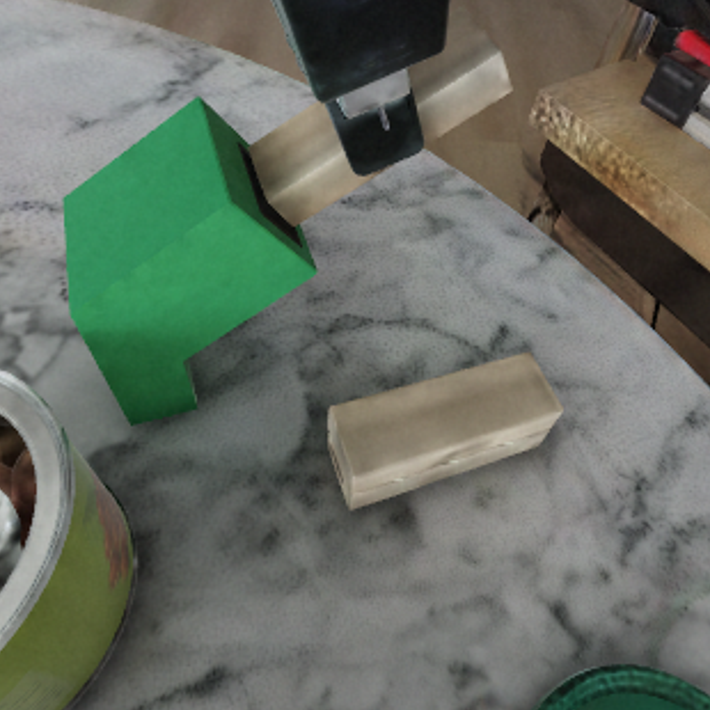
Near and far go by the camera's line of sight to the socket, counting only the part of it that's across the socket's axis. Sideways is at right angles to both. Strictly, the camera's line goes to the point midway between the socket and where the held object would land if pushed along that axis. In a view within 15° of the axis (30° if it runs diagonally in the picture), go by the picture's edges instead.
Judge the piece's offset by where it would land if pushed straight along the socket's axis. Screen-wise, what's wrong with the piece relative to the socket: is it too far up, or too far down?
It's too far up on the screen.
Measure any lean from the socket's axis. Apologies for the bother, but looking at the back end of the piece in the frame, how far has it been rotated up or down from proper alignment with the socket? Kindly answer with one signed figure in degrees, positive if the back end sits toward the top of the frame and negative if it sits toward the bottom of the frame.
-2°
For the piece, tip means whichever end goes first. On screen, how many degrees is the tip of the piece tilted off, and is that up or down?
2°, up
